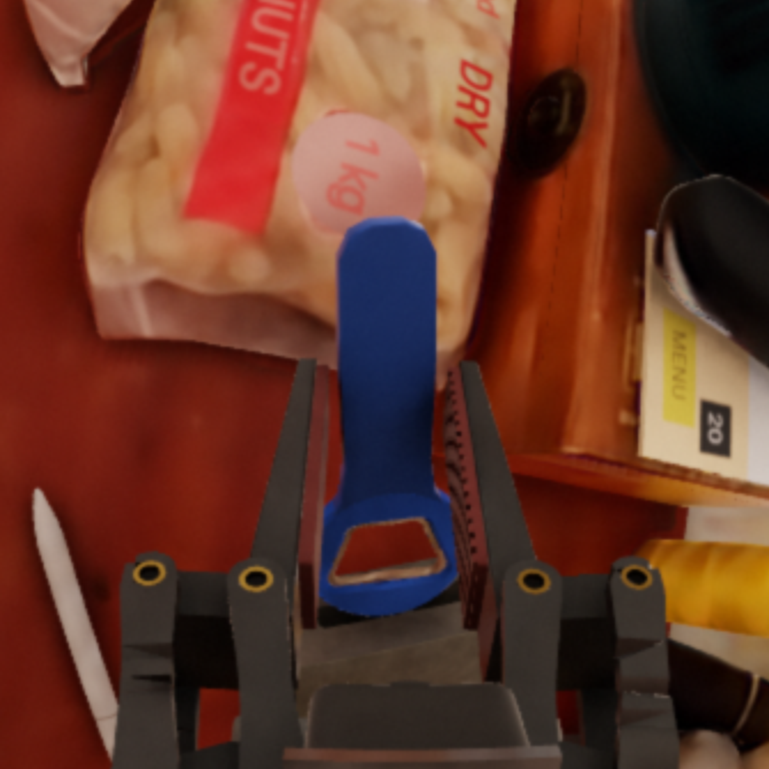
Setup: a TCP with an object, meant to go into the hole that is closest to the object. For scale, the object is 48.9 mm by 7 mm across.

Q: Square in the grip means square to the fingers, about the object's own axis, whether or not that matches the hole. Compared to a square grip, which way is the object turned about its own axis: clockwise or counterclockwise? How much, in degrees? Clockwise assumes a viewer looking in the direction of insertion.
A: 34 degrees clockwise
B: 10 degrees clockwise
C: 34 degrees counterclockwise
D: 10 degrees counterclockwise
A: D
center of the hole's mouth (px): (394, 603)
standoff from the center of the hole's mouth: 6.8 mm
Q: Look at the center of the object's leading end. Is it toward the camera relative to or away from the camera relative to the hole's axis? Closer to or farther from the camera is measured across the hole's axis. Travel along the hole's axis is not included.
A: toward
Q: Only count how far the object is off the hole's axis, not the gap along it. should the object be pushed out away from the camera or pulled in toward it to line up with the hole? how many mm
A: pushed out away from the camera, 10.0 mm
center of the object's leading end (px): (386, 609)
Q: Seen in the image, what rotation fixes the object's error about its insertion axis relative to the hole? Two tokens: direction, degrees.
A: anticlockwise 6
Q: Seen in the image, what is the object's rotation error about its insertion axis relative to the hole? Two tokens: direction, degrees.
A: clockwise 6
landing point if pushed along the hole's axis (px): (386, 625)
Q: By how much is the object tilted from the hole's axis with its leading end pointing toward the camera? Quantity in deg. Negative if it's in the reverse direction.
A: -1
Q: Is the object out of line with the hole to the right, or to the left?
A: left
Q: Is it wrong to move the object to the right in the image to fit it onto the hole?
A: No
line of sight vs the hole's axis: 47 degrees
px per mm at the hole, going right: 3.1
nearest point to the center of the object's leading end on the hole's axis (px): (395, 588)
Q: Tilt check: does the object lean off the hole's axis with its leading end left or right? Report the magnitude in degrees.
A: 1 degree right
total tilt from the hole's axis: 1 degree
